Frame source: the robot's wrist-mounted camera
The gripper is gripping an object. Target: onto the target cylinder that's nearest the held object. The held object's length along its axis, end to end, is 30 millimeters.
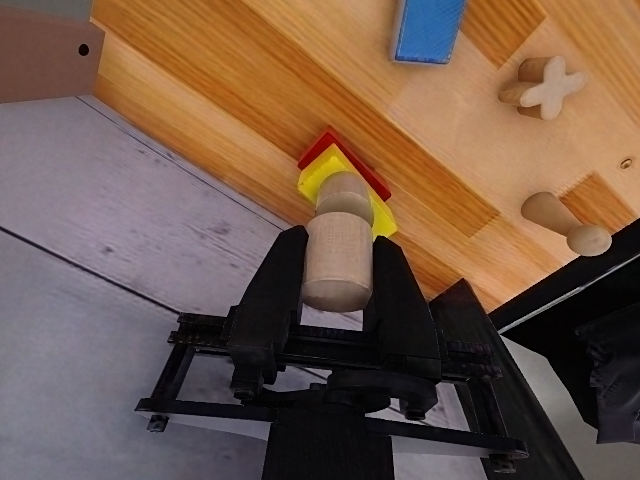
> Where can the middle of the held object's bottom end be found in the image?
[338, 233]

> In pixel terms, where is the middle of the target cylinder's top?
[344, 219]

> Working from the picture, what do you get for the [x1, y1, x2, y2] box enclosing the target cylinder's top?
[314, 191, 374, 244]

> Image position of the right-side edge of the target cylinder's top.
[374, 218]

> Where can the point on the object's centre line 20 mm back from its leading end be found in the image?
[336, 274]

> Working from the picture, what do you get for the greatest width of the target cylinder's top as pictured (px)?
60

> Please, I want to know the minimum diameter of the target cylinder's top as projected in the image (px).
53

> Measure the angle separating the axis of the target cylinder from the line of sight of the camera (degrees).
28

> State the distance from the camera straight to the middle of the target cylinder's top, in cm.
12.9 cm

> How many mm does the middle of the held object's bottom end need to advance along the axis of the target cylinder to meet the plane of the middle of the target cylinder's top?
13 mm

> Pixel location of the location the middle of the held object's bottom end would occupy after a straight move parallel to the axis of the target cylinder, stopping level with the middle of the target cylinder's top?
[338, 219]

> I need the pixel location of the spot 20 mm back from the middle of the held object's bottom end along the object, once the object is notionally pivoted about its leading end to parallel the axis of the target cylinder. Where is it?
[339, 261]

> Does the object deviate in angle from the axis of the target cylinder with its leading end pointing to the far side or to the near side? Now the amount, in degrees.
21° to the near side

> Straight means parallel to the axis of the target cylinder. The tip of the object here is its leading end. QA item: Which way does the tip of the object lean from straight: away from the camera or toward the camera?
The tip leans 21° toward the camera.
